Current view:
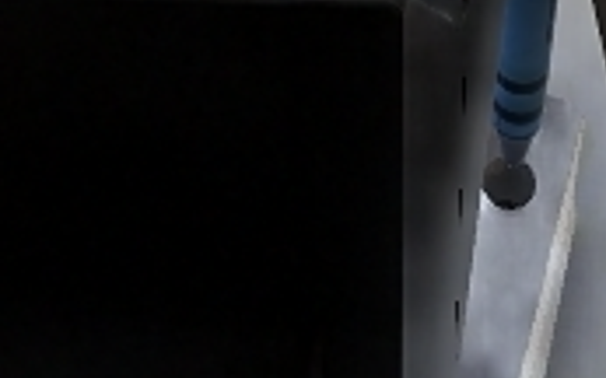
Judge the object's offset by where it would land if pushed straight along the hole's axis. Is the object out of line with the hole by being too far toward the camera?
Yes
